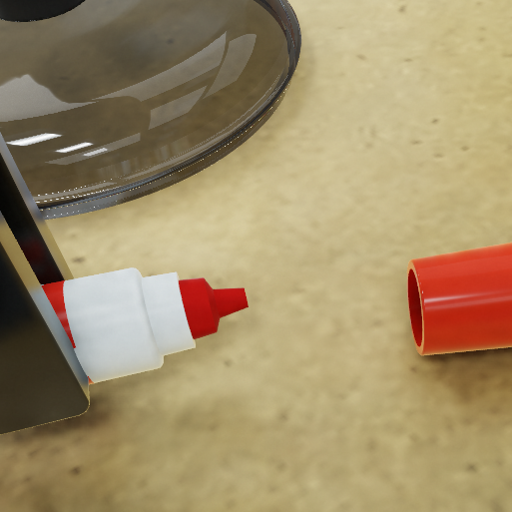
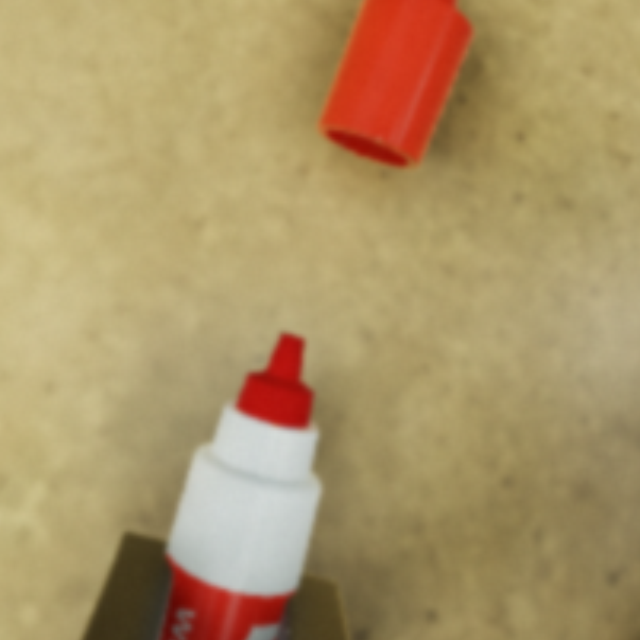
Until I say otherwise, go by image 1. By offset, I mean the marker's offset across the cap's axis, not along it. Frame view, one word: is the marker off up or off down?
up

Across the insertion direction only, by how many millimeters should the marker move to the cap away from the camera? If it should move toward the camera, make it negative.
+4 mm

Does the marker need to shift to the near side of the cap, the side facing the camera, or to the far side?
far

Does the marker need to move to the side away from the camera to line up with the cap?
Yes

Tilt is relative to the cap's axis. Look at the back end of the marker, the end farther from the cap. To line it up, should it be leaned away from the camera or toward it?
Away

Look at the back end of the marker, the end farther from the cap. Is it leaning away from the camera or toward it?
Toward it

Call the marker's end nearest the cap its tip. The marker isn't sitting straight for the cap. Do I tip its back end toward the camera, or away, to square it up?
Away

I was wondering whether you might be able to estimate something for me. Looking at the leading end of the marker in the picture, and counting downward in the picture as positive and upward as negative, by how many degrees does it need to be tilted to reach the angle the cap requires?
+5°
